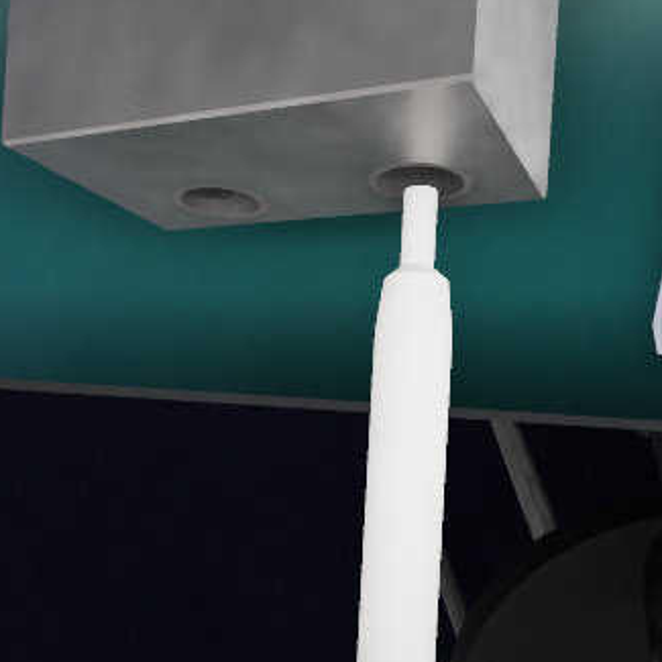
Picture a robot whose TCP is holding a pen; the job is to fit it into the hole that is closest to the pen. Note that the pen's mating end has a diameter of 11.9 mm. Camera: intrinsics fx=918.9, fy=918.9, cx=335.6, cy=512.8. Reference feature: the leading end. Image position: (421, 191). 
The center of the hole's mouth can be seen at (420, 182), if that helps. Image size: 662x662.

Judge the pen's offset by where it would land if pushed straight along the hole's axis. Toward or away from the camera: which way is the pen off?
Away from the camera
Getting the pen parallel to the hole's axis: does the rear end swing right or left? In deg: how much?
0°
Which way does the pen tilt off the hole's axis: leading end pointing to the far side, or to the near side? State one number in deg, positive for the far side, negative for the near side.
1
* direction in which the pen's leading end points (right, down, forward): [0.06, -1.00, 0.01]
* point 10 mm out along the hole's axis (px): (415, 247)
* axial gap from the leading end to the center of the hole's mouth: 0.6 mm
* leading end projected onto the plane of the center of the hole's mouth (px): (421, 187)
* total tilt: 1°
